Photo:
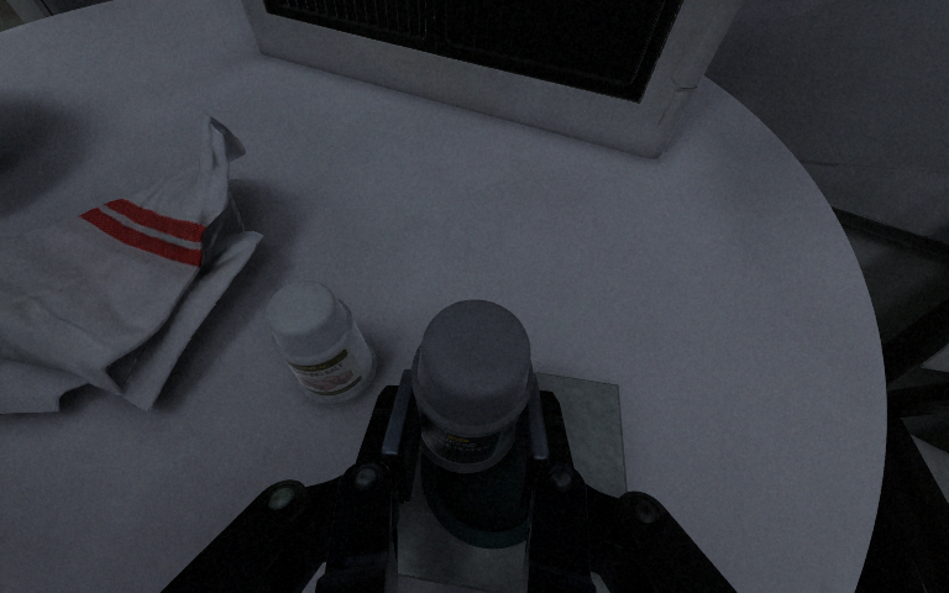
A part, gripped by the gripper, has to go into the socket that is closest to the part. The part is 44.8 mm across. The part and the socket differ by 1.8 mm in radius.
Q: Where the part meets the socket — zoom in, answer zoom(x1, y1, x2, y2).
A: zoom(260, 253, 600, 593)
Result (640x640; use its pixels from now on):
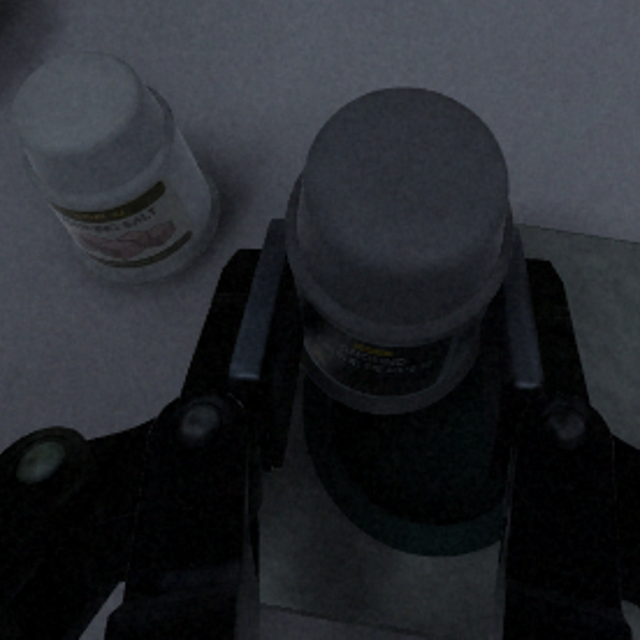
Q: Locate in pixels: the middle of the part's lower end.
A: [387, 305]
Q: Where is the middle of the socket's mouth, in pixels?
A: [435, 395]
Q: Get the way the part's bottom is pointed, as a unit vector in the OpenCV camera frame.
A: [-0.06, 0.55, 0.83]
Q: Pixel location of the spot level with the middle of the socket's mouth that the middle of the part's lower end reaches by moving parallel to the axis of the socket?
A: [386, 317]
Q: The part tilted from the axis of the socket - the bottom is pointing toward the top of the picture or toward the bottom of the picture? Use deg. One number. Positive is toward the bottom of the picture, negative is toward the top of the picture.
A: -0.9
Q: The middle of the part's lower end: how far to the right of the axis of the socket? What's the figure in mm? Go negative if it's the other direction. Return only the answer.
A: -11.2
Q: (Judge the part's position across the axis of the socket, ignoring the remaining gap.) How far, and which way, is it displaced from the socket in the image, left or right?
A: 11.2 mm left
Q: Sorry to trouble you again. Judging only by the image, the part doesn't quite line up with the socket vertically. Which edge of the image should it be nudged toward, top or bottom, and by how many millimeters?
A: Bottom, 16.8 mm
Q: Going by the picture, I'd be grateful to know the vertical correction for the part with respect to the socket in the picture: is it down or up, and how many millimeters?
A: Down, 16.8 mm
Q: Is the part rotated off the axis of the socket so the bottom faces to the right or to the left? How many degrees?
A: 0.3° left
